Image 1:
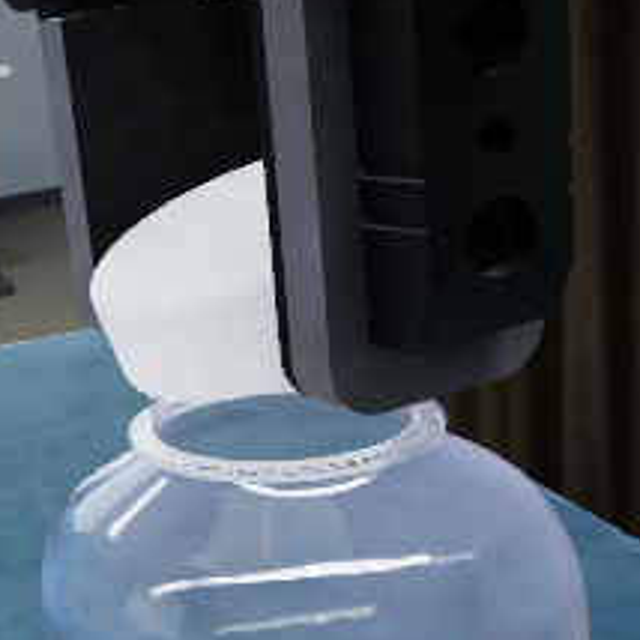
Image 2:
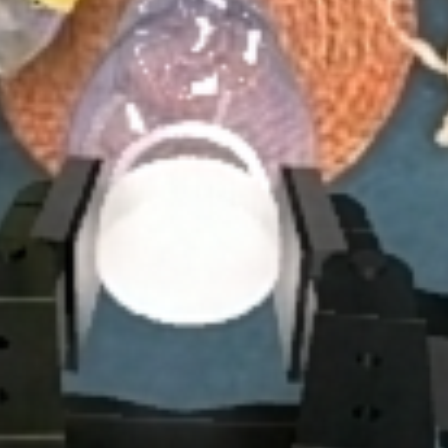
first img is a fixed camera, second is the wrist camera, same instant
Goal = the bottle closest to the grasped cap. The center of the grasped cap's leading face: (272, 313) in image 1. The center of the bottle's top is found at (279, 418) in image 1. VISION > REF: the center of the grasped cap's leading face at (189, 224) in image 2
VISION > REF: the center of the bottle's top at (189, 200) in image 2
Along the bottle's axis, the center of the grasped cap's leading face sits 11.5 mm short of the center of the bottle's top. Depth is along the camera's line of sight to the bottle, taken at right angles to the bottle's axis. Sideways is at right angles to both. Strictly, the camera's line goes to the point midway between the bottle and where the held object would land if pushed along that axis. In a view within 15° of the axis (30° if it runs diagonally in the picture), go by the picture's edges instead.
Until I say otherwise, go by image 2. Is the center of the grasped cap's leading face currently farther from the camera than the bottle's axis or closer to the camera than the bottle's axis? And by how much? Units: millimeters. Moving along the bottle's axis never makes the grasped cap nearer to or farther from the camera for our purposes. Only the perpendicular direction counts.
0.0 mm
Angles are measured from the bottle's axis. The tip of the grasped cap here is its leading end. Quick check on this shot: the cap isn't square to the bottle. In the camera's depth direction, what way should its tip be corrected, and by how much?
Away from the camera, 21°
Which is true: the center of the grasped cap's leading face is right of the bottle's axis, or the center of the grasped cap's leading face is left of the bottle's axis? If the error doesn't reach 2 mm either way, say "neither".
neither
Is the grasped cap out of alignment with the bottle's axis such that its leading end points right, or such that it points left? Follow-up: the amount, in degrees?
0°
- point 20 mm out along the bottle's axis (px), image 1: (264, 232)
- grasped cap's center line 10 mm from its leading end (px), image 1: (235, 231)
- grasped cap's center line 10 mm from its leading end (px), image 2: (187, 265)
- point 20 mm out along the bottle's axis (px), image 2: (187, 244)
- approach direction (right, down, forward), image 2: [0.02, -0.23, 0.97]
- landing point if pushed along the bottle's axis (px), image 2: (190, 200)
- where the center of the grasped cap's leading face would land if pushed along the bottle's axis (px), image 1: (281, 418)
